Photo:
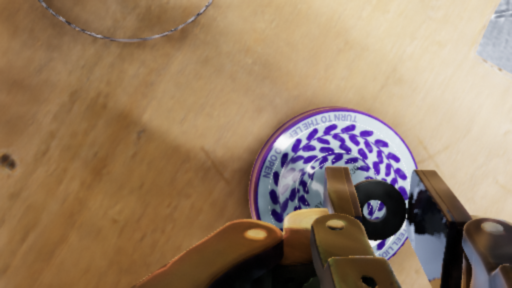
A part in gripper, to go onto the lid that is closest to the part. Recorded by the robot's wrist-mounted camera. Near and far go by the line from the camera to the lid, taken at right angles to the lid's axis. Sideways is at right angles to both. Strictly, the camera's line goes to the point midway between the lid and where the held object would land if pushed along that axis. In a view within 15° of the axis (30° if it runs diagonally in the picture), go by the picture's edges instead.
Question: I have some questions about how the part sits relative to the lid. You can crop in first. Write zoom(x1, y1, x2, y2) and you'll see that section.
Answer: zoom(170, 8, 450, 288)
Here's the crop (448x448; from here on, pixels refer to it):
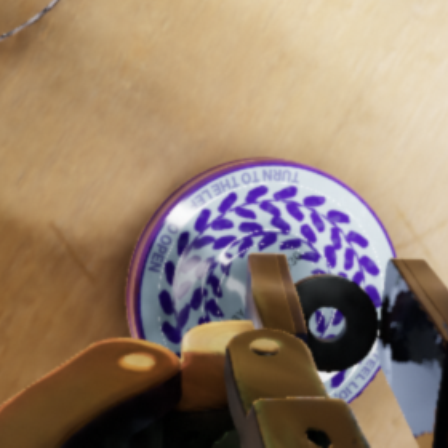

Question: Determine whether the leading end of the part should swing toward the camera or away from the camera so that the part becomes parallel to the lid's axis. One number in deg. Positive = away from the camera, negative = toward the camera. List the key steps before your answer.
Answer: Leading end at x=325, y=321
10 mm back along its center line: x=334, y=337
If it were straight, that would be at x=345, y=330
The difference has a component of 6.2 px toward the camera
At about 5.11 px/mm, that's 6.2 / 5.11 = 1.2 mm
Its rear end leans asin(1.2 / 10) = 7° that way, so its leading end points away from the camera
=> -7

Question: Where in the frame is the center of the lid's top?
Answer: x=269, y=297

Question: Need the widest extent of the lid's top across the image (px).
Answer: 215

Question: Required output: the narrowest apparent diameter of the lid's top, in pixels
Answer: 205

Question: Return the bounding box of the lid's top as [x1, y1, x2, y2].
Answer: [163, 190, 370, 403]

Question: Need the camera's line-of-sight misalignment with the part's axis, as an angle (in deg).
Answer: 19

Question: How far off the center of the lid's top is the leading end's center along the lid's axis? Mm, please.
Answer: 34.5 mm

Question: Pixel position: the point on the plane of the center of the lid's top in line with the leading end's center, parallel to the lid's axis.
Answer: x=272, y=296
